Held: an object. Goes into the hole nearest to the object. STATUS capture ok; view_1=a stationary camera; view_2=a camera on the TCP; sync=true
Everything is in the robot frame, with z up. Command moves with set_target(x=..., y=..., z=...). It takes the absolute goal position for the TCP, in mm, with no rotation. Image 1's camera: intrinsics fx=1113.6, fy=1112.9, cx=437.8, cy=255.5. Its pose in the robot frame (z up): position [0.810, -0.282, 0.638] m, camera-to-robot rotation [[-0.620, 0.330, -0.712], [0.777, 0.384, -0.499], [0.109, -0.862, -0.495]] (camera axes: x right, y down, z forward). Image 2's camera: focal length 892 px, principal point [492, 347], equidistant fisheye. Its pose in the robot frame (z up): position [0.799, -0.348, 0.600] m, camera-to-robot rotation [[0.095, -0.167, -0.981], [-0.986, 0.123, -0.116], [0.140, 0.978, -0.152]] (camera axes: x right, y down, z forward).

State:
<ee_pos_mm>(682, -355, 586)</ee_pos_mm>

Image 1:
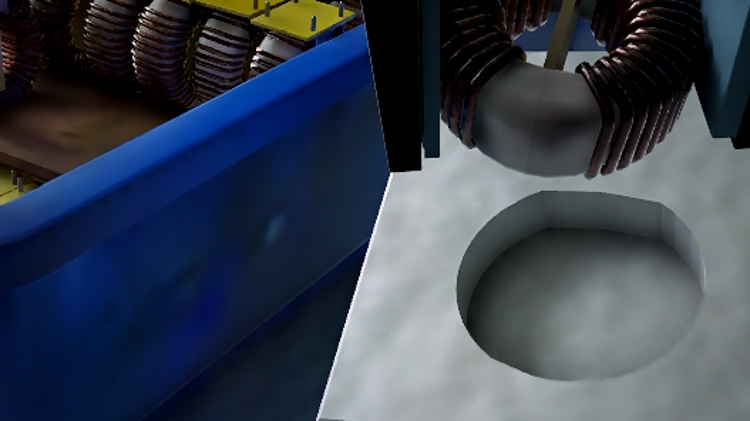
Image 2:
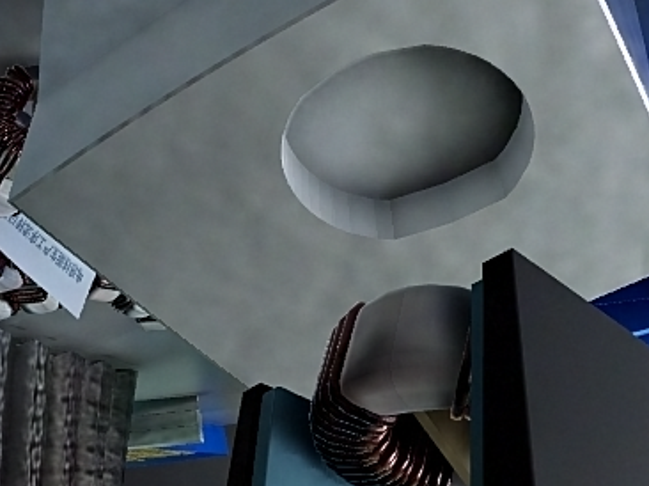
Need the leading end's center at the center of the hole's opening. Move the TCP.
set_target(x=668, y=-352, z=549)
